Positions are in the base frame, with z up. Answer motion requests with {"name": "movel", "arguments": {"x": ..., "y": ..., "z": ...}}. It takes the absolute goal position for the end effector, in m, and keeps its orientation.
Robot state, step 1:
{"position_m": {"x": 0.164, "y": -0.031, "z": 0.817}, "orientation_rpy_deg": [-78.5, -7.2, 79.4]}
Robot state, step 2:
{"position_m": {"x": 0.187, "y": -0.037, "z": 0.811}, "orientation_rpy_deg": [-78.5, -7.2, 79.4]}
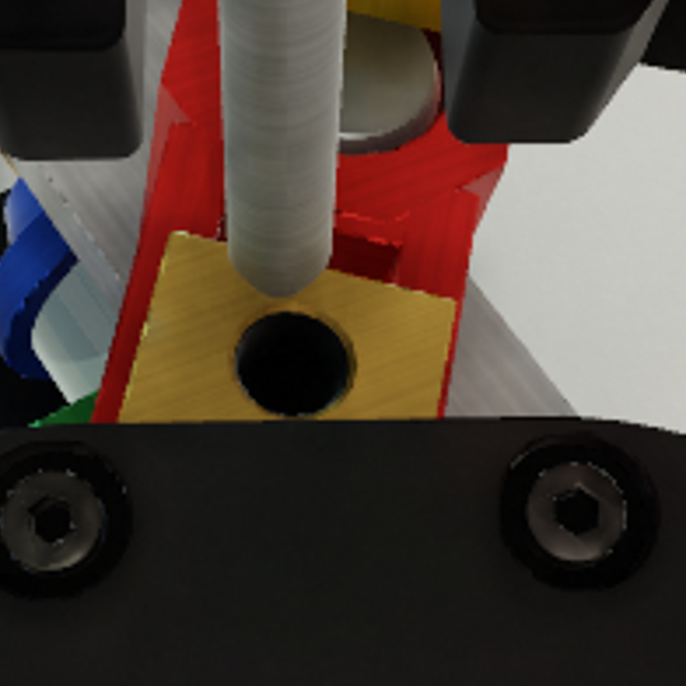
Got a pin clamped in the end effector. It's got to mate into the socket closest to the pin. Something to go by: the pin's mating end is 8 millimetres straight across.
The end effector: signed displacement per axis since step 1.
{"x": 0.023, "y": -0.006, "z": -0.006}
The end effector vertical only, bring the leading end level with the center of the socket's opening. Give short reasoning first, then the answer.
Now at {"x": 0.187, "y": -0.037, "z": 0.811}
Move by {"x": 0.000, "y": 0.000, "z": -0.004}
x: 0.187 + 0.000 = 0.187
y: -0.037 + 0.000 = -0.037
z: 0.811 - 0.004 = 0.807
Final answer: {"name": "movel", "arguments": {"x": 0.187, "y": -0.037, "z": 0.807}}
